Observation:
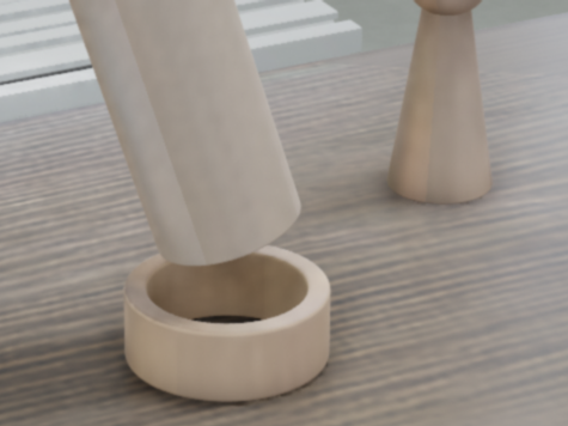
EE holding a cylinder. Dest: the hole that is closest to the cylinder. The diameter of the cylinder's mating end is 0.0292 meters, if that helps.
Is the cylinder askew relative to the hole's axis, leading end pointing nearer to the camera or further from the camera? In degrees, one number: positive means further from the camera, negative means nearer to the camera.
+1
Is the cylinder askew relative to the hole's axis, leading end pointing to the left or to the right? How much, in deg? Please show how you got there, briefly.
Leading end at (229, 227)
30 mm back along its center line: (182, 91)
If it were straight, that would be at (229, 84)
The difference has a component of 46.7 px to the left
At about 5.29 px/mm, that's 46.7 / 5.29 = 8.8 mm
Its top leans asin(8.8 / 30) = 17° that way, so its leading end points to the right
Final answer: 17° right
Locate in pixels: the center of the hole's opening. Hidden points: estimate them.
(227, 285)
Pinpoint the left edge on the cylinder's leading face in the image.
(158, 247)
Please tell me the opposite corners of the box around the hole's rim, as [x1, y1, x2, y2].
[146, 249, 308, 322]
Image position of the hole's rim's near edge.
(227, 322)
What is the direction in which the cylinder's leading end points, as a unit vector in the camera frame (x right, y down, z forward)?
[0.28, 0.84, 0.47]
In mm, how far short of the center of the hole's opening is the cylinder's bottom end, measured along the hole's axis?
12.6 mm
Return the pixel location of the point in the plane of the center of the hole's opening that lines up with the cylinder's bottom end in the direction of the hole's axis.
(229, 285)
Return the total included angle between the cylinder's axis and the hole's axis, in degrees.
17
